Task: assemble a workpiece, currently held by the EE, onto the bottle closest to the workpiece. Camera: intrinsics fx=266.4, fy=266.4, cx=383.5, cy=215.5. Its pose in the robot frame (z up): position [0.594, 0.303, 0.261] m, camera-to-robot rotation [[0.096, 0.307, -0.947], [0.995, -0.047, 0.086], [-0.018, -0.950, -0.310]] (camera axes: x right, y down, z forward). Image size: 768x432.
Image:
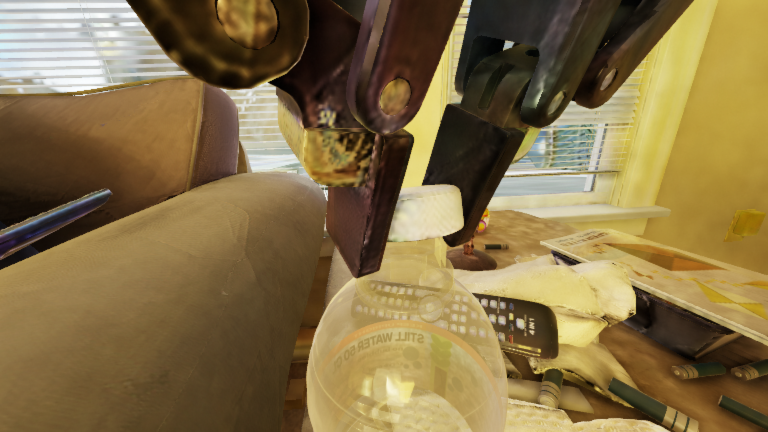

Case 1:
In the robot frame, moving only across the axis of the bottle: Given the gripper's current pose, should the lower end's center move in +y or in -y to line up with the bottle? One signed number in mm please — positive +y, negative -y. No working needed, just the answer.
-1.5
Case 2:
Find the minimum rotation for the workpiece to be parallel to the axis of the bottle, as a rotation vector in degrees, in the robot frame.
[-5, 9, 0]
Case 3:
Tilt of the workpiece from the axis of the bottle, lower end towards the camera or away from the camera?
towards
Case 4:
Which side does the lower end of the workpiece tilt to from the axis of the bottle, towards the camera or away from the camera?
towards
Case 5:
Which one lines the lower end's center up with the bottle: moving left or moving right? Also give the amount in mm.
left, 1.6 mm
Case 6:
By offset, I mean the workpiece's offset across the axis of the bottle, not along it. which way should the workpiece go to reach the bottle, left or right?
left
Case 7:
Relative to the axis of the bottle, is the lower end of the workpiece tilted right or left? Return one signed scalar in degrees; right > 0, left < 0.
6
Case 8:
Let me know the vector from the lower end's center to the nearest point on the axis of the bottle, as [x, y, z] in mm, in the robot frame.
[-0.8, -1.5, 0.0]
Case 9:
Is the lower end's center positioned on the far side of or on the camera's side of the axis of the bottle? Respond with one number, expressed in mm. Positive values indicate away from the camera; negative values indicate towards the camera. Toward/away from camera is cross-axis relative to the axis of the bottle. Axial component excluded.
-0.5
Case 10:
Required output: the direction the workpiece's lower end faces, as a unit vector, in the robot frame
[0.16, 0.08, -0.98]
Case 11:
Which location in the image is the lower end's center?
(410,228)
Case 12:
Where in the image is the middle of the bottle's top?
(405,239)
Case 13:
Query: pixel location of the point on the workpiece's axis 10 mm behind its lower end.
(407,193)
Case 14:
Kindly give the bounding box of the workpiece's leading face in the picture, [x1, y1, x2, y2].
[359, 218, 463, 242]
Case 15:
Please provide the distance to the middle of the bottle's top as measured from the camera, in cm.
7.8 cm
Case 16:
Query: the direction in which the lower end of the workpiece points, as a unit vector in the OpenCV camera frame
[0.12, 0.98, 0.16]
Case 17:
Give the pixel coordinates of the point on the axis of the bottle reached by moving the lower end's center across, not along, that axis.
(405,227)
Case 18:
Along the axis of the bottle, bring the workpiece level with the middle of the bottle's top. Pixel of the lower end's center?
(410,240)
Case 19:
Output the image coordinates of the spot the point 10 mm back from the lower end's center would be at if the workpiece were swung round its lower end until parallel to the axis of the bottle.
(411,194)
